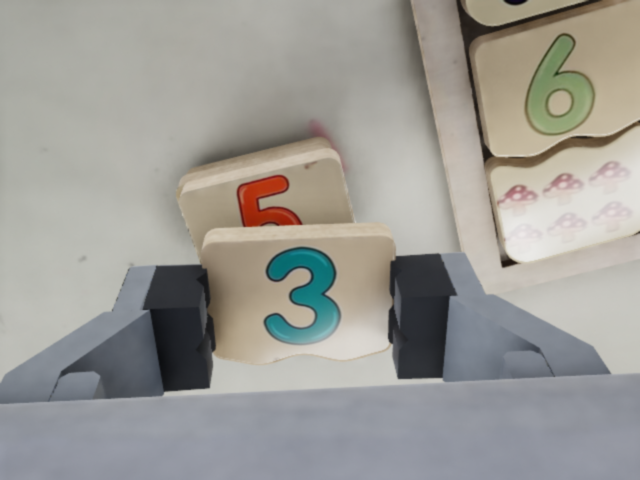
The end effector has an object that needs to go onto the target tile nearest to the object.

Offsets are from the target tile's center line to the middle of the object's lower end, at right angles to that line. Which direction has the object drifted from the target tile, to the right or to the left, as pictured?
It has drifted to the right.
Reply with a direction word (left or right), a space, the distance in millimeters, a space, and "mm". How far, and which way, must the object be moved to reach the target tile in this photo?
left 5.6 mm
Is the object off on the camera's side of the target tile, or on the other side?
the other side
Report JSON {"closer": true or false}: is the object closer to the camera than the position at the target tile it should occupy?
{"closer": false}
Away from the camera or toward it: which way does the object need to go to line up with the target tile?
toward
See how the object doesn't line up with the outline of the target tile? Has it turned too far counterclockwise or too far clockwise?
clockwise
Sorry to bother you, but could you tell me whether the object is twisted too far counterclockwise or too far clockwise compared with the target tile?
Clockwise
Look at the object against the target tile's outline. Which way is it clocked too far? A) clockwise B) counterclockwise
A
